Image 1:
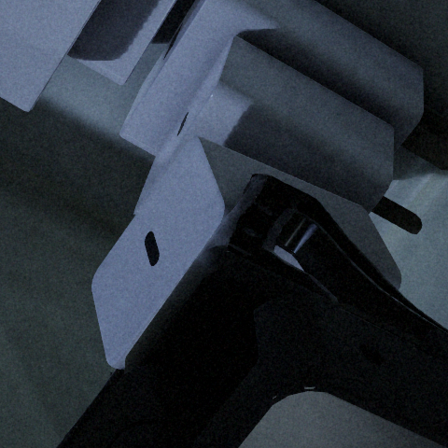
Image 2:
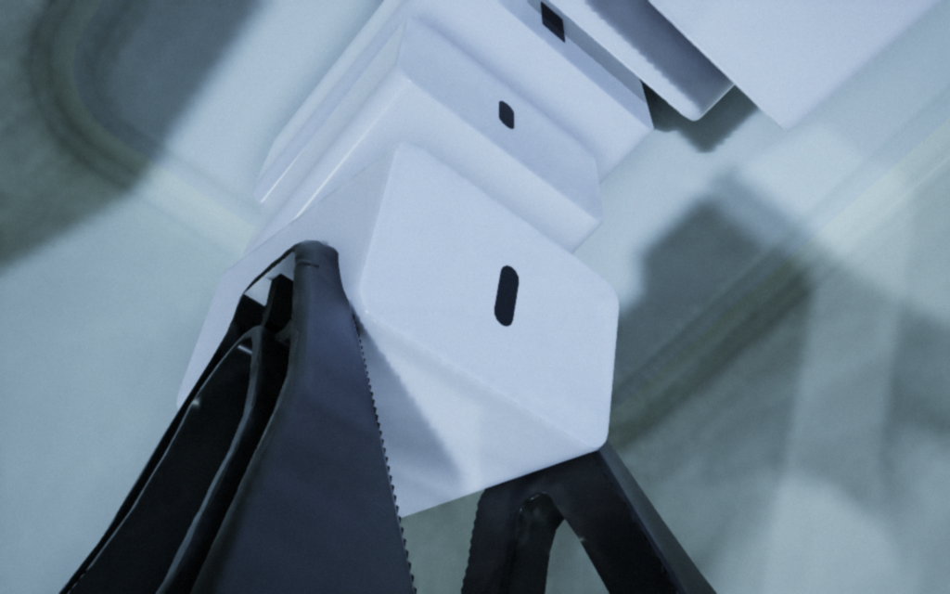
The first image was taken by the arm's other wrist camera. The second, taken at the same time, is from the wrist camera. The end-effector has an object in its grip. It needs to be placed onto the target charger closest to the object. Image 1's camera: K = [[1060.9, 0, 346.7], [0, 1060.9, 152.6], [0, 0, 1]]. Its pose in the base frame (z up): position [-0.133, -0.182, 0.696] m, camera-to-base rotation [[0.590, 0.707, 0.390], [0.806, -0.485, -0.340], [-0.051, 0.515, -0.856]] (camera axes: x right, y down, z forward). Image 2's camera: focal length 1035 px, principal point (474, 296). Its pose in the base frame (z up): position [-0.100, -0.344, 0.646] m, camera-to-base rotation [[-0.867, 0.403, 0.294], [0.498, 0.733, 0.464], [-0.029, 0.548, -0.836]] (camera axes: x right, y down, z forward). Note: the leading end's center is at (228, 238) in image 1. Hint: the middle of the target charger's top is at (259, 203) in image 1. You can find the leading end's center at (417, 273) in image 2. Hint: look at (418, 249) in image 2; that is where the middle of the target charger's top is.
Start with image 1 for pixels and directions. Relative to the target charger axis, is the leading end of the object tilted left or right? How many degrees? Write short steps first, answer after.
Leading end at (228, 238)
10 mm back along its center line: (241, 270)
If it were straight, that would be at (221, 269)
The difference has a component of 19.6 px right
At about 5.17 px/mm, that's 19.6 / 5.17 = 3.8 mm
Its rear end leans asin(3.8 / 10) = 22° that way, so its leading end points left
Answer: Left, 22 degrees
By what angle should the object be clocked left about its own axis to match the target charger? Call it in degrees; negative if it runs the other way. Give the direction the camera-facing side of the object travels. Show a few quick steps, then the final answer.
Across its leading end, its midline runs from (178, 305) to (281, 168)
Matched to the target charger, that would run from (185, 307) to (274, 166)
So it's rolled about 5° right
Answer: 5
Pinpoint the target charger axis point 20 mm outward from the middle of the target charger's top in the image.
(247, 259)
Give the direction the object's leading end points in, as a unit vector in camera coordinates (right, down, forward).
[-0.32, -0.56, 0.76]
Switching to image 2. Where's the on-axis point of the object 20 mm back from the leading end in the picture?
(389, 396)
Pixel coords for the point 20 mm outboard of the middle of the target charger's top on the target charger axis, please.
(407, 323)
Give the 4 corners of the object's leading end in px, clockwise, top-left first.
(228, 263), (405, 130), (620, 285), (426, 378)
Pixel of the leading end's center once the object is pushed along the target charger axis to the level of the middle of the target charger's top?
(424, 224)
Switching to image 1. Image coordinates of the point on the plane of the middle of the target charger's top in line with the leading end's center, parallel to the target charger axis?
(238, 200)
